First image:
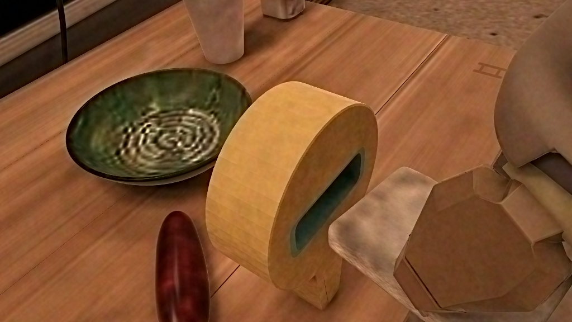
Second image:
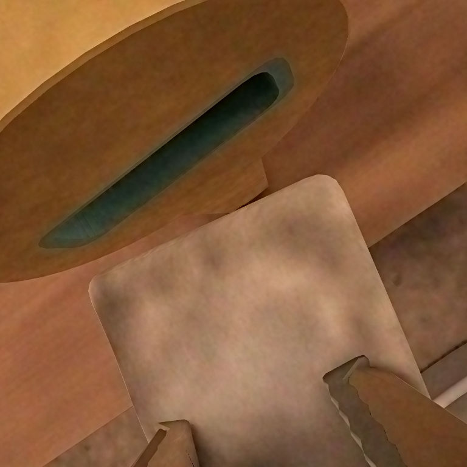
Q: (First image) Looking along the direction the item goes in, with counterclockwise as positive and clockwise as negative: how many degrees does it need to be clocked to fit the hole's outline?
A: -2°

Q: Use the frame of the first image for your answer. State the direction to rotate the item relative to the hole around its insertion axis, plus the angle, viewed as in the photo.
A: clockwise, 2°

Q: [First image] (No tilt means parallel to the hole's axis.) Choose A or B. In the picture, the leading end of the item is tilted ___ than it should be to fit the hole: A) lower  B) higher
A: B

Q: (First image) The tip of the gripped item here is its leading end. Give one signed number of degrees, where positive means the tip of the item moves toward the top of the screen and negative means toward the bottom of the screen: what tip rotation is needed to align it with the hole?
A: -10

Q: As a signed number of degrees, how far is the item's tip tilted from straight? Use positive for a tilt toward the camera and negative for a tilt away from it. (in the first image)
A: -6°

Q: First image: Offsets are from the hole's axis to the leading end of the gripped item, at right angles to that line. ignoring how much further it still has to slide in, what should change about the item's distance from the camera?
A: make it farther

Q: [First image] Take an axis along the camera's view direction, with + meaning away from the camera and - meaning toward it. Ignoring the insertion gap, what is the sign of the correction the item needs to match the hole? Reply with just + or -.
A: +

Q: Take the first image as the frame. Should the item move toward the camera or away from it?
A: away

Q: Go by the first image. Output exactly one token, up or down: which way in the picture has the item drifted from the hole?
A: up

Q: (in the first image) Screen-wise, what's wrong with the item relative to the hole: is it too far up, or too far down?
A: It's too far up on the screen.
